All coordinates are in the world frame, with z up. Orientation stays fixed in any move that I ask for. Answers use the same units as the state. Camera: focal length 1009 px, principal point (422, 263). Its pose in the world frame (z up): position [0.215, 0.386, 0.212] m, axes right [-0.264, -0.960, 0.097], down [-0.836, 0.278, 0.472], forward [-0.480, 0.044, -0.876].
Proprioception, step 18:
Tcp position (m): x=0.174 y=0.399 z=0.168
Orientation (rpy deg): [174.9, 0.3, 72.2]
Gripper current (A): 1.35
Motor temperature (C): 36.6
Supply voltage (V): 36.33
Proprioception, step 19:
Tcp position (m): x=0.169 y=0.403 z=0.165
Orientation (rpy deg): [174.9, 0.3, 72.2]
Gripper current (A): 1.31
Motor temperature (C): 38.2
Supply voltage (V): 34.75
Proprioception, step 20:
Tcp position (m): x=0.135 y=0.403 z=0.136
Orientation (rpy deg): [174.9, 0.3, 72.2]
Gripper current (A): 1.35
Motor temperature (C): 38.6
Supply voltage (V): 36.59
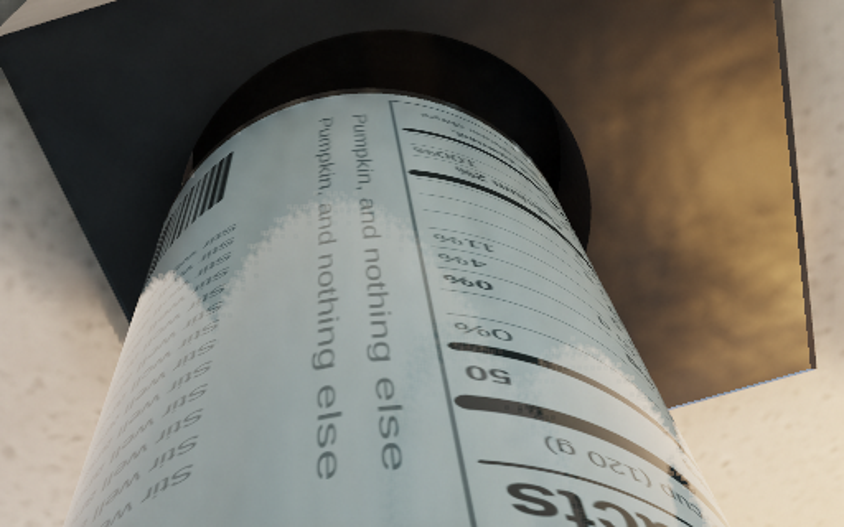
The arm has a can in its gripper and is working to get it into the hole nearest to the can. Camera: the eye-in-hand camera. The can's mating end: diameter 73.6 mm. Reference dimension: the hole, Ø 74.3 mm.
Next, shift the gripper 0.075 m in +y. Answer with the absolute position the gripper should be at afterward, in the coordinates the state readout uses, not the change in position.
x=0.135 y=0.478 z=0.136

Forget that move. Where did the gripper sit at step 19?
x=0.169 y=0.403 z=0.165
